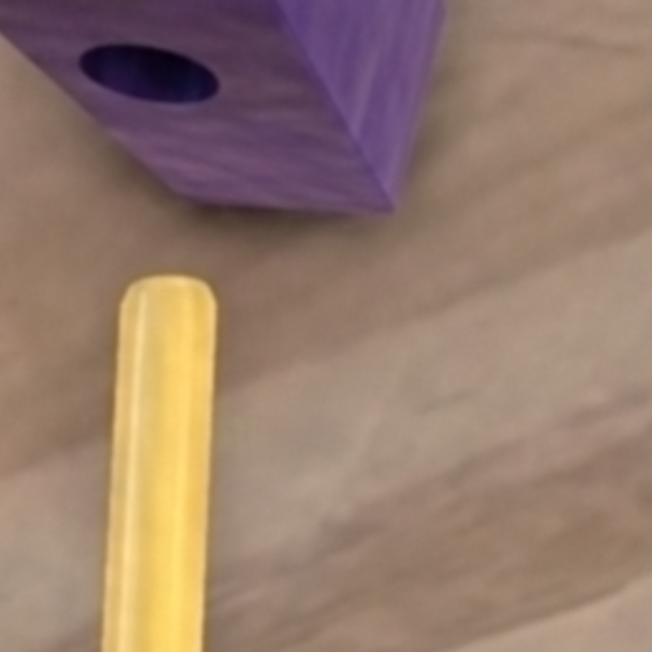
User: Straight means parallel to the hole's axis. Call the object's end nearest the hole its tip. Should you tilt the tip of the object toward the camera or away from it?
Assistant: toward
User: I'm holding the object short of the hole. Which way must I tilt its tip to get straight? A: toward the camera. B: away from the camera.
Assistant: A
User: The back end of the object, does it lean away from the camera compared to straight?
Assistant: No
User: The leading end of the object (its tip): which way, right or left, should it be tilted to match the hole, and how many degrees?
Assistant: Right, 8.8°
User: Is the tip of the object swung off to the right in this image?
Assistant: No.
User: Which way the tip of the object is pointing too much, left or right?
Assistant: It points too much to the left.
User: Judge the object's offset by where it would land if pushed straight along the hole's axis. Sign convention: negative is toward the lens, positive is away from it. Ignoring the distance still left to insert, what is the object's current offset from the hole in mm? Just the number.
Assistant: -4.2
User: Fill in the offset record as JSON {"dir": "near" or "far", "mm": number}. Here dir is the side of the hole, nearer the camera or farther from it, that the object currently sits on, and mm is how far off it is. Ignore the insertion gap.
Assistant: {"dir": "near", "mm": 4.2}
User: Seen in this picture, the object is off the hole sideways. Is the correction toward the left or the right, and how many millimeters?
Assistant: Toward the left, 5.9 mm
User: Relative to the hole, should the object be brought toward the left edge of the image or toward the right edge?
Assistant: It should be brought toward the left edge.
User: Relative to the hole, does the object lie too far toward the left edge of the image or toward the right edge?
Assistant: It lies too far toward the right edge.
